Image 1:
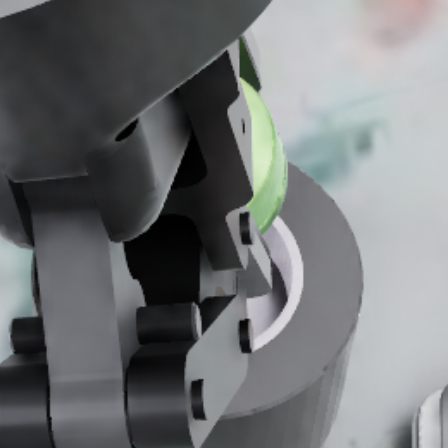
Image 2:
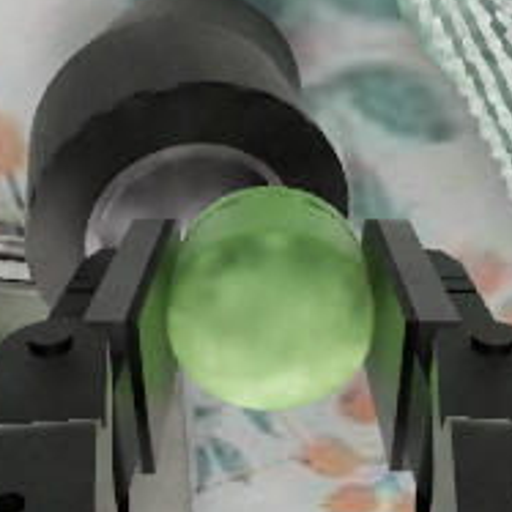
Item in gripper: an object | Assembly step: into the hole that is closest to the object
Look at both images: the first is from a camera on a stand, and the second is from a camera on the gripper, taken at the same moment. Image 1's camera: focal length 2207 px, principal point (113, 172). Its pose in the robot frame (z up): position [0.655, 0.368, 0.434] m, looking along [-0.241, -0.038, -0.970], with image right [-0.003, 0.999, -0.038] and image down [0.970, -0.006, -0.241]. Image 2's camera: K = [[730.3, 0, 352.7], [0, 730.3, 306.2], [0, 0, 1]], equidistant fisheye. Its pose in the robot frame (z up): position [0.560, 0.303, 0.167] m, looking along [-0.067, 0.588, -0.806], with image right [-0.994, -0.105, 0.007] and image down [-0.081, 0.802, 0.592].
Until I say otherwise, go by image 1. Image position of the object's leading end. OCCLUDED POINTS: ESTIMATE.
(198, 178)
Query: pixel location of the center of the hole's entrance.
(197, 270)
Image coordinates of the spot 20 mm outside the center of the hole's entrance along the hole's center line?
(202, 207)
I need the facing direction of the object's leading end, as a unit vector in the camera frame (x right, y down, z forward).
[0.17, 0.32, 0.93]
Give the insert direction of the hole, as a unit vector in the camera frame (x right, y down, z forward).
[-0.01, 0.56, 0.83]
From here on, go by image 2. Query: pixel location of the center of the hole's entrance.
(191, 239)
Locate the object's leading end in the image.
(270, 275)
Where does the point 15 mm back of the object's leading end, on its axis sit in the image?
(271, 322)
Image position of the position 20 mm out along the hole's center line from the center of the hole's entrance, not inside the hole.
(214, 313)
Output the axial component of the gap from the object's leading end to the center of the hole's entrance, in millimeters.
12.8 mm
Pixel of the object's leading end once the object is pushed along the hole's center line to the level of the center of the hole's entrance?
(251, 231)
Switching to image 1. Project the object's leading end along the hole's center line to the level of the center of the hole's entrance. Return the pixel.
(195, 218)
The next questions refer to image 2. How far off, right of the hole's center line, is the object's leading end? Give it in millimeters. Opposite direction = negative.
+10.1
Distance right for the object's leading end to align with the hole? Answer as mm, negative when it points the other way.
-10.1
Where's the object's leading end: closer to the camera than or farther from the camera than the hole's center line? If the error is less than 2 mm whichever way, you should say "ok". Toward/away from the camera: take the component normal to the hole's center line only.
farther
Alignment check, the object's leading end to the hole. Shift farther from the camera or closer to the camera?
closer
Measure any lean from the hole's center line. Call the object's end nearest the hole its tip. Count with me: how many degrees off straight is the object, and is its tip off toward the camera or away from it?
15 degrees, away from the camera.
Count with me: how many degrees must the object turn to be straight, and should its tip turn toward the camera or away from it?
15 degrees, toward the camera.
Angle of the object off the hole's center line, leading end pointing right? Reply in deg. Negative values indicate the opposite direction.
+11
